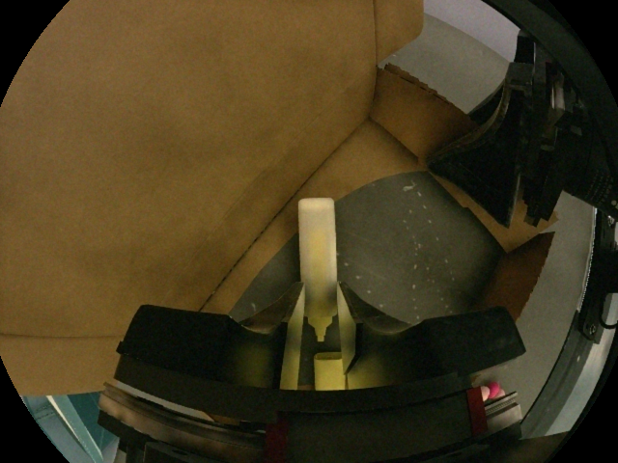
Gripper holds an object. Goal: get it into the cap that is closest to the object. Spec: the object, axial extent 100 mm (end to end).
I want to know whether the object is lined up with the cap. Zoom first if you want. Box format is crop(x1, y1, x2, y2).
crop(280, 300, 380, 400)
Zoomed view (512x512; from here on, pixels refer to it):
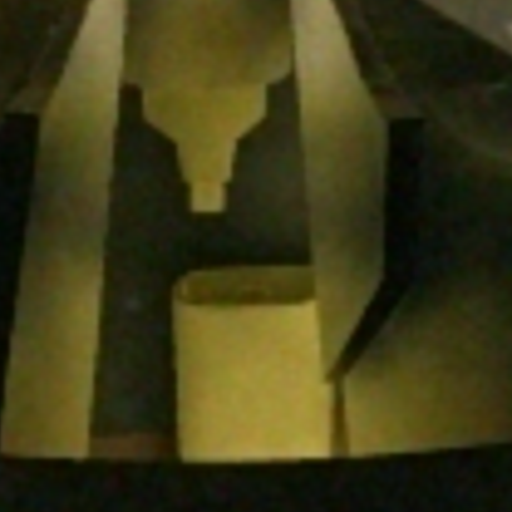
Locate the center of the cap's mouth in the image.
(253,286)
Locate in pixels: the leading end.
(207,209)
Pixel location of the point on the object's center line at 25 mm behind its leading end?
(203,51)
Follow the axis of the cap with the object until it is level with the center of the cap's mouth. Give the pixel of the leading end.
(210,304)
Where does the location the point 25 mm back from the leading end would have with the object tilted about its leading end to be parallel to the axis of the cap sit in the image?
(201,40)
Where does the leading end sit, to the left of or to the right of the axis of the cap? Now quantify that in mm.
left, 6.3 mm
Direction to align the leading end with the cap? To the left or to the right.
right
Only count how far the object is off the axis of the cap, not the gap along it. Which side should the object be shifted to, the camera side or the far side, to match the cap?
The far side, 6.5 mm.
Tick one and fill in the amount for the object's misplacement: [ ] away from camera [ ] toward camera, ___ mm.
Toward camera, 6.5 mm
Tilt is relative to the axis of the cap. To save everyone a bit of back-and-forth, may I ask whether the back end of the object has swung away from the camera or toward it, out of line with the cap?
Toward
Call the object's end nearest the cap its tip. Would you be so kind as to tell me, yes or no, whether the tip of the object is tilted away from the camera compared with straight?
Yes
